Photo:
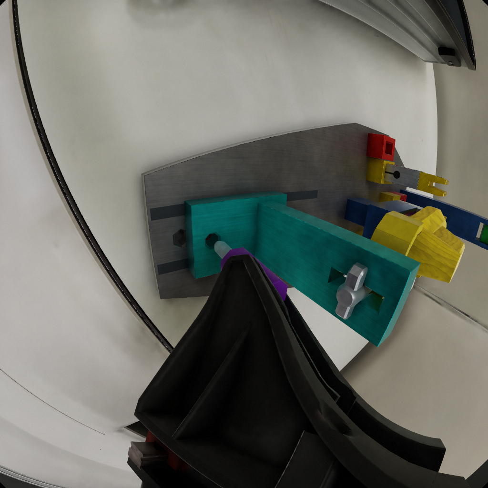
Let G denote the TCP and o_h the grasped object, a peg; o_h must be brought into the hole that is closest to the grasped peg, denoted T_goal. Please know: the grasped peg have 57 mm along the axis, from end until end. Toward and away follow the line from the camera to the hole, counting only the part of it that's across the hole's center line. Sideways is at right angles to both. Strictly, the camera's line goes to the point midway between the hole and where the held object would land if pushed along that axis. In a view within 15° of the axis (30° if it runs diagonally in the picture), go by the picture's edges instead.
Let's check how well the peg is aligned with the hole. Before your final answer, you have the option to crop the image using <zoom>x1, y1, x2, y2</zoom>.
<zoom>170, 200, 270, 300</zoom>
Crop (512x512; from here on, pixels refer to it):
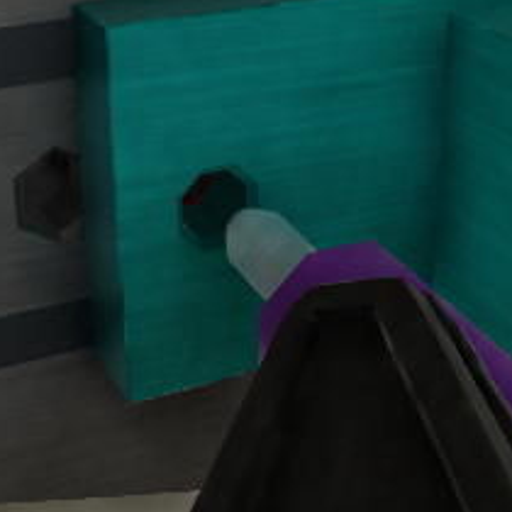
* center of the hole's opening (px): [218, 207]
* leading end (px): [244, 227]
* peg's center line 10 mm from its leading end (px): [280, 264]
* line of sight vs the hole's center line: 33°
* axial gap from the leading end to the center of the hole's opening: 12.3 mm
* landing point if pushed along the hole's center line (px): [202, 192]
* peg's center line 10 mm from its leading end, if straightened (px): [283, 260]
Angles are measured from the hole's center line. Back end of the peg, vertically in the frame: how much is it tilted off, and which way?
3°, down
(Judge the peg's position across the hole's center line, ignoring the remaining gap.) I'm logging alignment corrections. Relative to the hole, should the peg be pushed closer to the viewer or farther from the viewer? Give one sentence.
It should be pushed farther from the viewer.
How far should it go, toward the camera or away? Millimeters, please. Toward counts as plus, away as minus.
-3.3 mm
